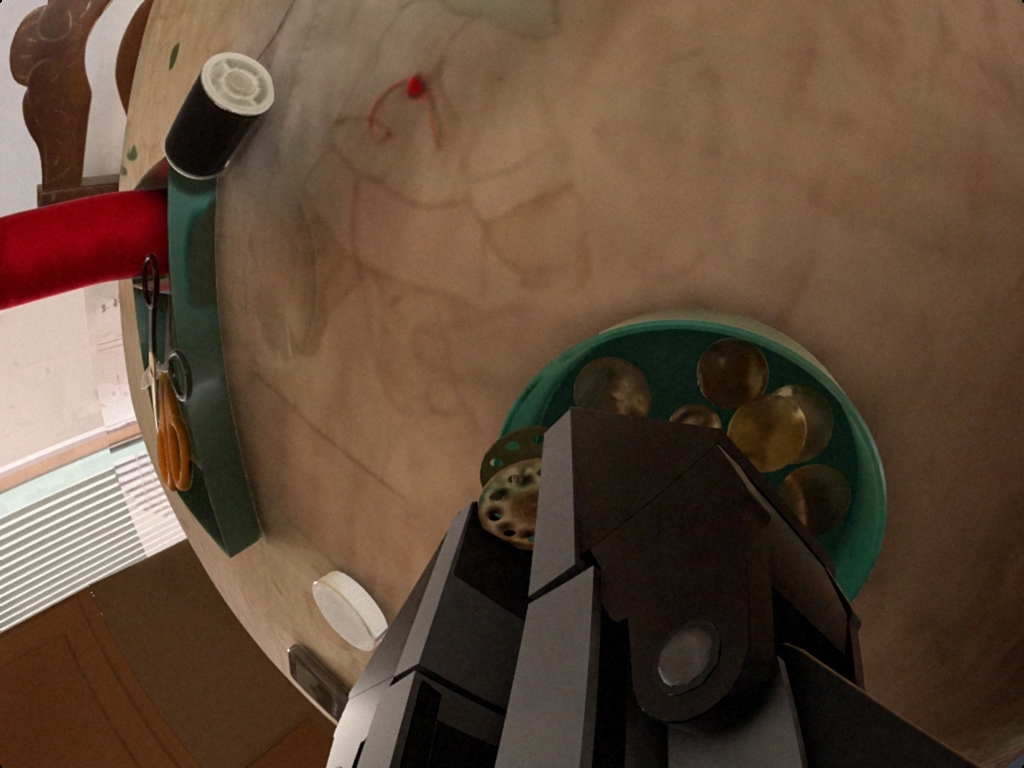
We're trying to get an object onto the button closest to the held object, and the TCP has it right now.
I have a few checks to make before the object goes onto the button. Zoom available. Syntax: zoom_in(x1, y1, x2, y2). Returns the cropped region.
zoom_in(390, 310, 700, 620)
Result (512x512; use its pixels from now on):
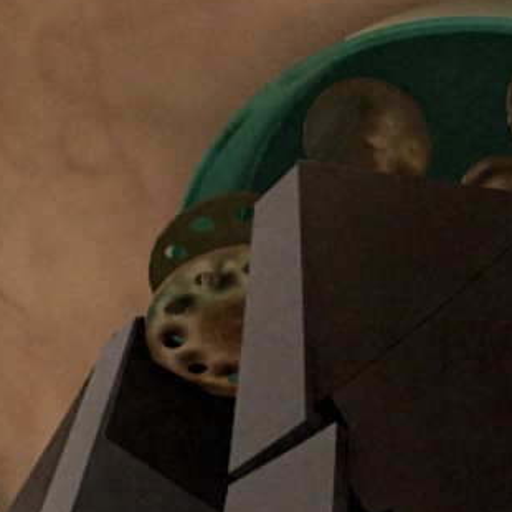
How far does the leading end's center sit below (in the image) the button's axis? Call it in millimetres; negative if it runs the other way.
9.1
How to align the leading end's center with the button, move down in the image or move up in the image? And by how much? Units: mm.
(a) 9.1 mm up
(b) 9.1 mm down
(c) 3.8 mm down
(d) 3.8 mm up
a
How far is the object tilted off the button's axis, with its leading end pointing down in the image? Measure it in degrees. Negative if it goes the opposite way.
-8
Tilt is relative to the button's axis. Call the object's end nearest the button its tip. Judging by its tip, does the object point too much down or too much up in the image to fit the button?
up
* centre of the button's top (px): x=363, y=146
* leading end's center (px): x=237, y=267
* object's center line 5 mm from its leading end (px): x=241, y=295
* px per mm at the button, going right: 7.3
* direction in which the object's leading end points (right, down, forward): [-0.03, -0.44, 0.90]
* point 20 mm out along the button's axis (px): x=308, y=202
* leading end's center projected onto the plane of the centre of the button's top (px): x=307, y=199
